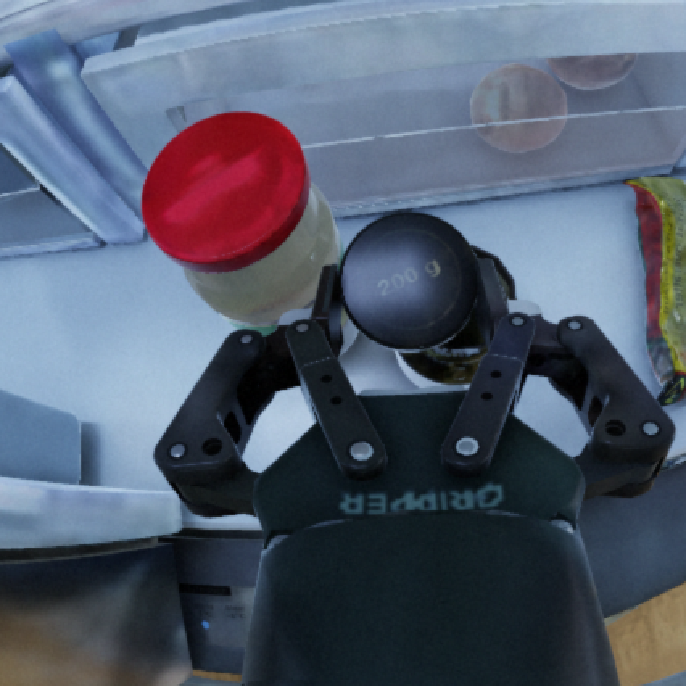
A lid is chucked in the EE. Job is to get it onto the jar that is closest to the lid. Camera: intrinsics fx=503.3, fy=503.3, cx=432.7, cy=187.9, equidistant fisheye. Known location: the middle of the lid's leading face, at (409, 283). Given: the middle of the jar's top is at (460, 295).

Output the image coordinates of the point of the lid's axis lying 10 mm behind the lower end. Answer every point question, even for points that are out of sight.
(409, 279)
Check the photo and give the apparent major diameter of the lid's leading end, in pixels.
137
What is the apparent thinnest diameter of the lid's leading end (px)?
133
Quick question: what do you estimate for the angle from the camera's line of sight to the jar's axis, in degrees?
20
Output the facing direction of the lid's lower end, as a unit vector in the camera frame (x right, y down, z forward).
[-0.02, 0.37, 0.93]
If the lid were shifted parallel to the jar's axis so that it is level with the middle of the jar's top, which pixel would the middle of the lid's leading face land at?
(410, 295)
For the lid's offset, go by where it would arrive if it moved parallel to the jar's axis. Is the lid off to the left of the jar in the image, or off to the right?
It's off to the left.
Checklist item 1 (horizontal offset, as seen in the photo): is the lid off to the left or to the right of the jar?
Left
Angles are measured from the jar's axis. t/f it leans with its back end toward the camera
true
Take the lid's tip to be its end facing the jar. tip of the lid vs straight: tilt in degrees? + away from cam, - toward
+10°
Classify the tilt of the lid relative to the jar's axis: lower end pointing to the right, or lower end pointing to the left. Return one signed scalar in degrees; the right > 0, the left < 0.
-1
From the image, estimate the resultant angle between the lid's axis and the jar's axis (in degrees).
10
